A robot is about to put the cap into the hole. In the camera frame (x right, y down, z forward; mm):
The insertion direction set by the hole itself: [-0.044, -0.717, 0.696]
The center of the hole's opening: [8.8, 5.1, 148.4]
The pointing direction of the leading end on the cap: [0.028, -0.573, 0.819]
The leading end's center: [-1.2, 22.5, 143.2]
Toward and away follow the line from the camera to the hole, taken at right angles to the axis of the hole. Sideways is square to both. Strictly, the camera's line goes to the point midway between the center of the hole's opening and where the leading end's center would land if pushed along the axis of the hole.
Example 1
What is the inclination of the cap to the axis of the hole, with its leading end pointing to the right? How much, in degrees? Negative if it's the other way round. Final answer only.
3

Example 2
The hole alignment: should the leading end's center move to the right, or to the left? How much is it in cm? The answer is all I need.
right, 1.12 cm

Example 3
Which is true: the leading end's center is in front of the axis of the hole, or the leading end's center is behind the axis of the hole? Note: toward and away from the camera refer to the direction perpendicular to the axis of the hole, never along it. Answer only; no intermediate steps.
behind

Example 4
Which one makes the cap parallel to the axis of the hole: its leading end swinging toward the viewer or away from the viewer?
toward
